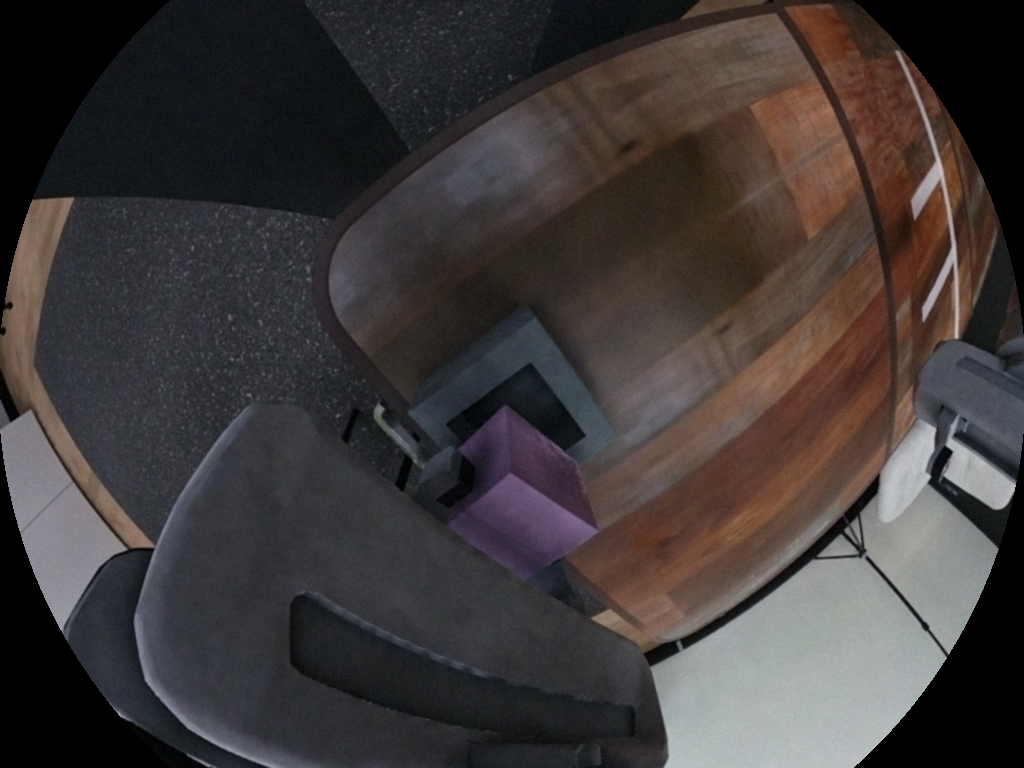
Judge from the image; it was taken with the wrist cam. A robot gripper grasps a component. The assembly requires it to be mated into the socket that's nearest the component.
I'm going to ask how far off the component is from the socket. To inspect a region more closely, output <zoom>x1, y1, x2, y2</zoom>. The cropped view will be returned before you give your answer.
<zoom>370, 260, 710, 600</zoom>
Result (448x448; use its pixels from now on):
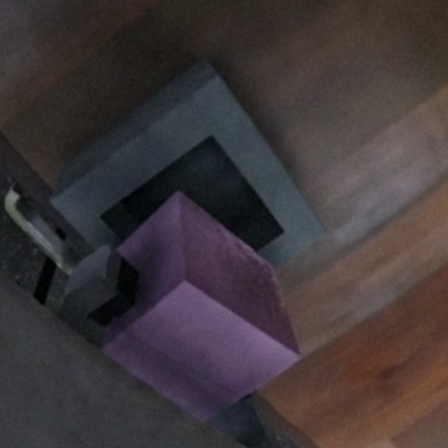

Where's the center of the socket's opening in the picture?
(195, 225)

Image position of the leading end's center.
(181, 269)

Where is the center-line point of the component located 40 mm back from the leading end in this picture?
(186, 347)

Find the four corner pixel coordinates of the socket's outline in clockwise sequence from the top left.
(98, 216), (211, 133), (285, 232), (180, 301)

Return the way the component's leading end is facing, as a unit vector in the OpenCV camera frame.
[-0.05, -0.42, 0.91]

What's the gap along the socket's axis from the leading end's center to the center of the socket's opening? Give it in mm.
4.7 mm

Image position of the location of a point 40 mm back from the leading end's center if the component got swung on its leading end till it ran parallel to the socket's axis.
(192, 340)

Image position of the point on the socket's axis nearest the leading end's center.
(196, 231)

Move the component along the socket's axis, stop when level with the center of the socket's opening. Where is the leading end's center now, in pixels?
(180, 263)

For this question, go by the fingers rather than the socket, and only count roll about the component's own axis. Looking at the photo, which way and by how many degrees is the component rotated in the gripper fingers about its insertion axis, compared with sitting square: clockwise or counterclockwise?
counterclockwise, 8°

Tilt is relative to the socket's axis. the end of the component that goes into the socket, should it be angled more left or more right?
left

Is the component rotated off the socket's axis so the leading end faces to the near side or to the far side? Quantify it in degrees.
near side, 3 deg

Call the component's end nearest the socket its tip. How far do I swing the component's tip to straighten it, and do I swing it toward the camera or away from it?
3°, away from the camera

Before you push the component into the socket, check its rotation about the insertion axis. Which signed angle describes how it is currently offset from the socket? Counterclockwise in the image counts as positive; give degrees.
+11°

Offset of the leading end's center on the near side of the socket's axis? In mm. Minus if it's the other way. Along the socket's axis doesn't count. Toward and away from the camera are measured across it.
-15.4

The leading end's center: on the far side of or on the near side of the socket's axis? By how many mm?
far side, 15.4 mm
